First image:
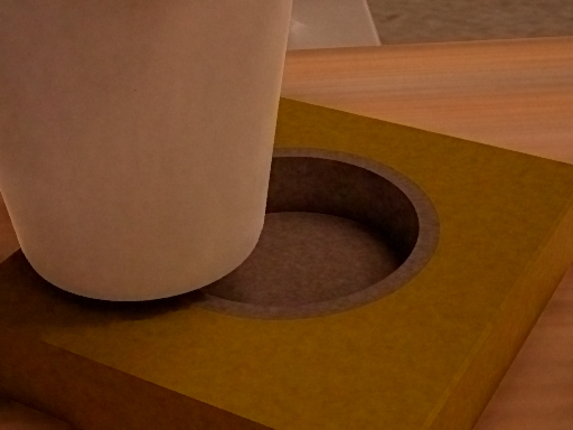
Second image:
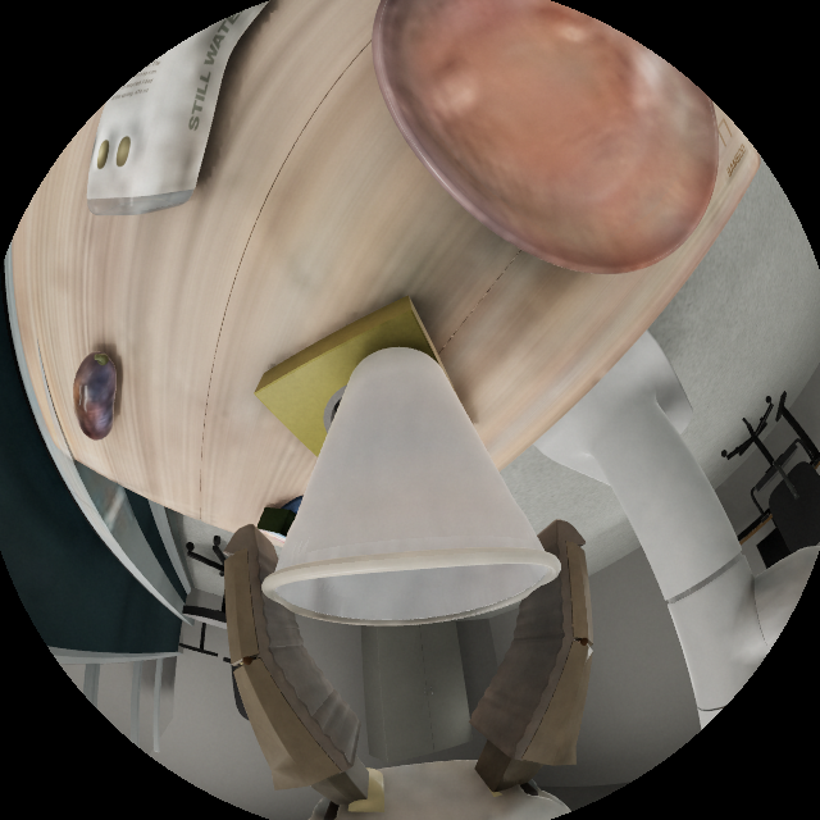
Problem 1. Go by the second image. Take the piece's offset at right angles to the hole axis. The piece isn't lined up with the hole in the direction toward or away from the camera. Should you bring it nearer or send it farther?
Farther
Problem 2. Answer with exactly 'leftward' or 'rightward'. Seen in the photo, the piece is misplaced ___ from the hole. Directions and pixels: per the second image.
rightward
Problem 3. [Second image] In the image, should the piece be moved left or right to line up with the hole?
Left
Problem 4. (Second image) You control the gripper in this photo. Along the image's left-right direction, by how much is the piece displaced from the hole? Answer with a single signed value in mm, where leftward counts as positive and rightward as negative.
-13.2 mm
